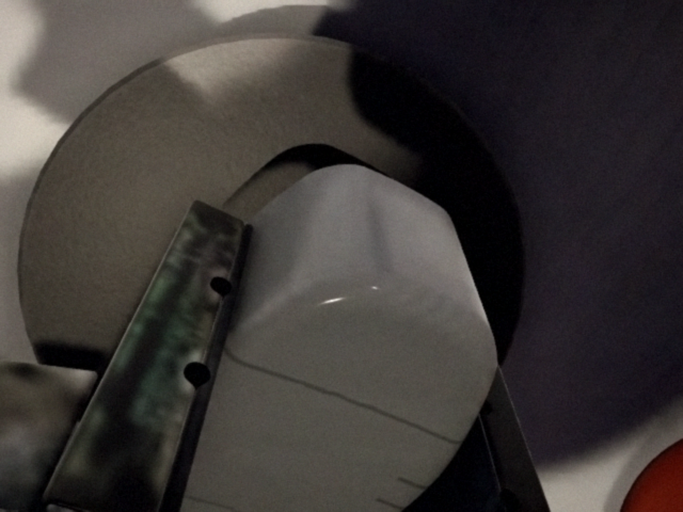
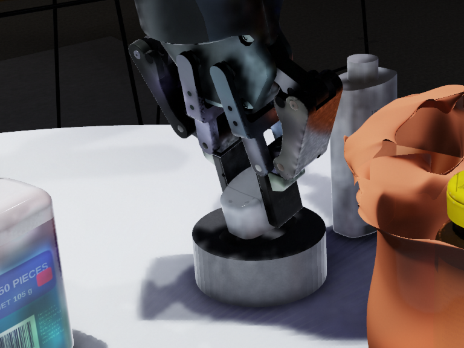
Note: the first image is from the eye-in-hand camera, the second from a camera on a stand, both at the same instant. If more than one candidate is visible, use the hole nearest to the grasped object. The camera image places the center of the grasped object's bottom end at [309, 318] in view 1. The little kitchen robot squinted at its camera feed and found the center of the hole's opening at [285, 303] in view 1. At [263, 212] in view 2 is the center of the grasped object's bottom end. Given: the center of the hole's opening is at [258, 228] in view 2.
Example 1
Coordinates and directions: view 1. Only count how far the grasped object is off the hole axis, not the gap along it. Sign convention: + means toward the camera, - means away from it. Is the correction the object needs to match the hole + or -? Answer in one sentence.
The correction is -.
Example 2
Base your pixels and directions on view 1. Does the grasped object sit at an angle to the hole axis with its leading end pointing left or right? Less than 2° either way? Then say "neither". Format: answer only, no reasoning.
right
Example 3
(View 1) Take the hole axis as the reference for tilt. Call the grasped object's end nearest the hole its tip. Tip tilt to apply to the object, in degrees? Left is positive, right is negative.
+6°
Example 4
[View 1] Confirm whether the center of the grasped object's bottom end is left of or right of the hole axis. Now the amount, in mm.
right, 3 mm
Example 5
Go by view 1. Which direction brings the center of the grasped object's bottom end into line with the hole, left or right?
left
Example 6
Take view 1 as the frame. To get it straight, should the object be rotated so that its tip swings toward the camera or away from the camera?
Away from the camera
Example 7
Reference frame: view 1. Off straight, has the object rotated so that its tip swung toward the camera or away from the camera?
Toward the camera
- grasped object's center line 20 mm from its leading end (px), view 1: [303, 441]
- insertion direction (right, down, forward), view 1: [-0.11, -0.32, 0.94]
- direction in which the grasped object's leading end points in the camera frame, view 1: [-0.02, -0.55, 0.83]
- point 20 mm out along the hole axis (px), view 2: [256, 196]
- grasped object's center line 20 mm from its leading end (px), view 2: [256, 185]
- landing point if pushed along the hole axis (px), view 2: [264, 227]
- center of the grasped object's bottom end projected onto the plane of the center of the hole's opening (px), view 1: [305, 292]
